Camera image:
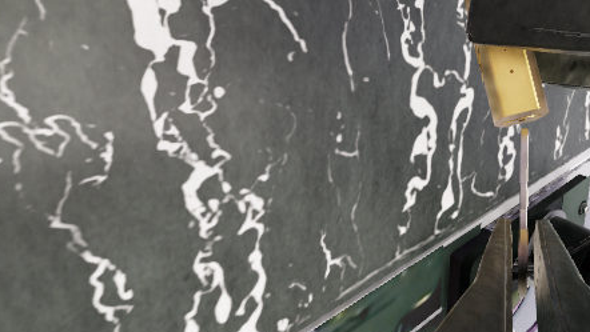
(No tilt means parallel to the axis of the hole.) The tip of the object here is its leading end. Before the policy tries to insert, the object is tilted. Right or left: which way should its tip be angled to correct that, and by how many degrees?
Left, 15 degrees
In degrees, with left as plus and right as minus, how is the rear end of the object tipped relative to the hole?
+15°
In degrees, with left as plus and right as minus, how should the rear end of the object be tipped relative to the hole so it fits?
-15°
